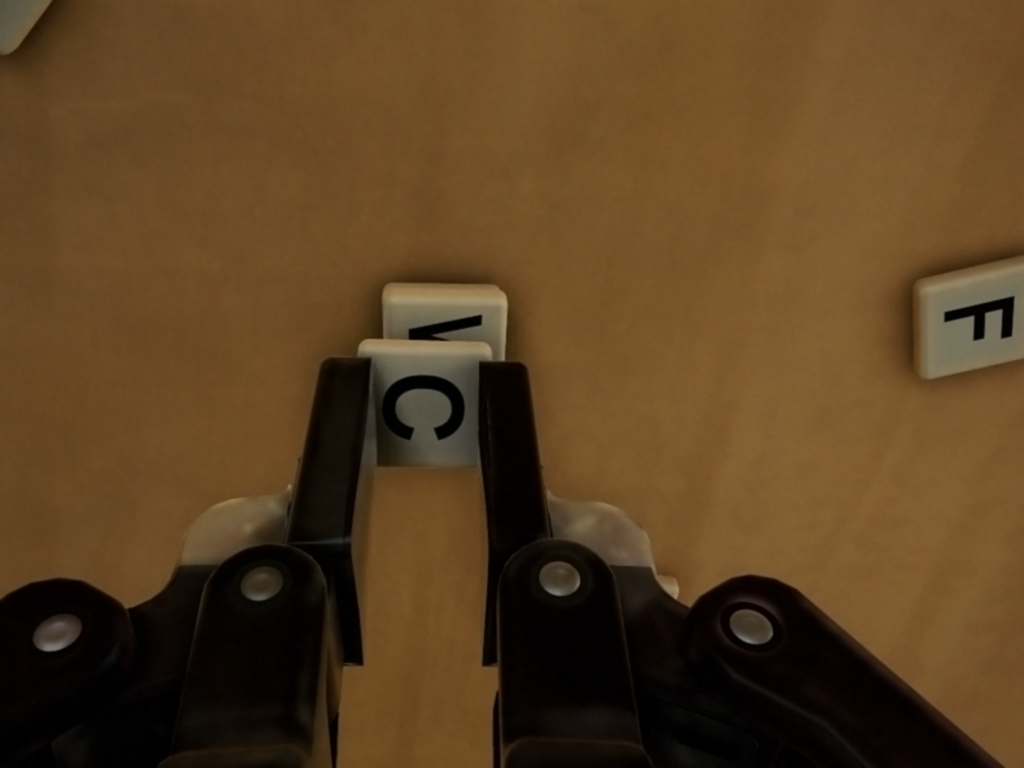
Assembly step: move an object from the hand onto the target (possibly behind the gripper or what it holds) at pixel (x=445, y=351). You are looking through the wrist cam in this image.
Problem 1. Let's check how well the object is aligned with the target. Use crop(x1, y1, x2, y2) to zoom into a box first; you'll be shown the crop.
crop(300, 210, 550, 460)
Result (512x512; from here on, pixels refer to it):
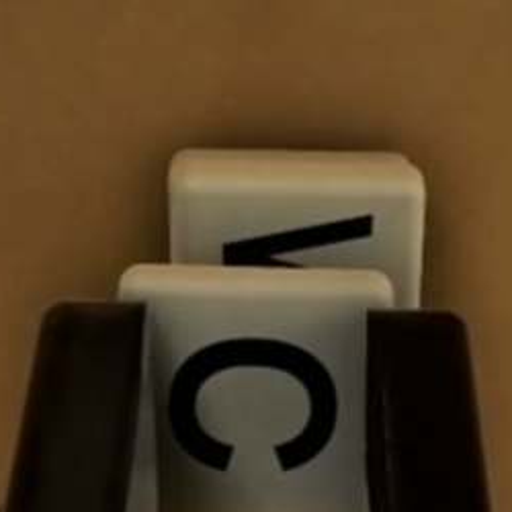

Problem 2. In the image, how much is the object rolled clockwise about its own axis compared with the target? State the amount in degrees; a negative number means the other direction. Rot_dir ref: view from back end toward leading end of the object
0.7

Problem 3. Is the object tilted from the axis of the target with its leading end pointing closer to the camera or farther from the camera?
Farther

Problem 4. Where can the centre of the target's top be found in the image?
(299, 290)

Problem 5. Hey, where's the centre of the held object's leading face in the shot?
(255, 387)

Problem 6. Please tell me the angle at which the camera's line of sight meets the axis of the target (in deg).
31.9

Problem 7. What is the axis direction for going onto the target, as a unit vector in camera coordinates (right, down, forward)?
[-0.05, -0.56, 0.83]

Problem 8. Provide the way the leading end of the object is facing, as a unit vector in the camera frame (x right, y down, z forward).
[-0.07, -0.37, 0.93]

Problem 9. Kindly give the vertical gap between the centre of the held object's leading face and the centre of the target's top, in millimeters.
13.4
